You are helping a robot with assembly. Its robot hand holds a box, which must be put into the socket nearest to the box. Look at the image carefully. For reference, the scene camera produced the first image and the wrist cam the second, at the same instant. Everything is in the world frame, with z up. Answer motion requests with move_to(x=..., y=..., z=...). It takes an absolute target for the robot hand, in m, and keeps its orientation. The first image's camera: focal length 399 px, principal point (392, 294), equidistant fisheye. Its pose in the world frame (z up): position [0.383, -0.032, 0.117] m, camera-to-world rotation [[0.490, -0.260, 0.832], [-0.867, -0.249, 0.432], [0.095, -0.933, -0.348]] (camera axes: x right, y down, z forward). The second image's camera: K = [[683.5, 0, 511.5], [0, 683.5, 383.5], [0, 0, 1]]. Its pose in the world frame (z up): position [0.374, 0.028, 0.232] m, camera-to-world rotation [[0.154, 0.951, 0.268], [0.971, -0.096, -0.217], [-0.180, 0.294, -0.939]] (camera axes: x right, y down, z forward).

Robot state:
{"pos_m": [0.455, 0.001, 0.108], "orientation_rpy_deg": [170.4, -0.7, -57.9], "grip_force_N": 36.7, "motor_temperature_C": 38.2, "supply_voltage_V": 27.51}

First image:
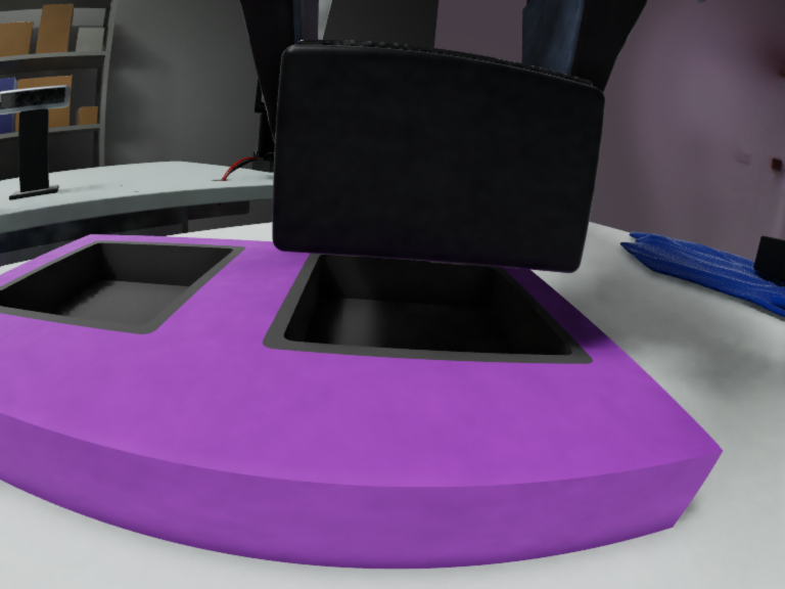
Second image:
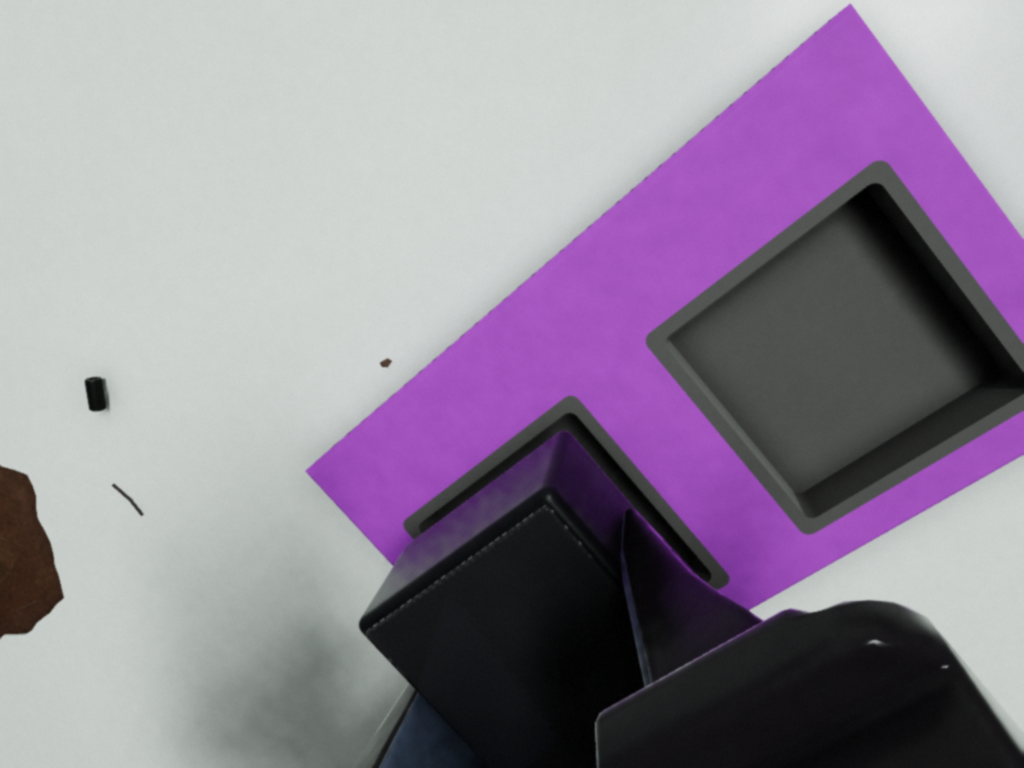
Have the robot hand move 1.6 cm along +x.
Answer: move_to(x=0.471, y=0.001, z=0.108)
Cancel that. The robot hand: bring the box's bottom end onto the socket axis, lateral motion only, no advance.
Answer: move_to(x=0.458, y=0.000, z=0.108)
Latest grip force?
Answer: 36.7 N
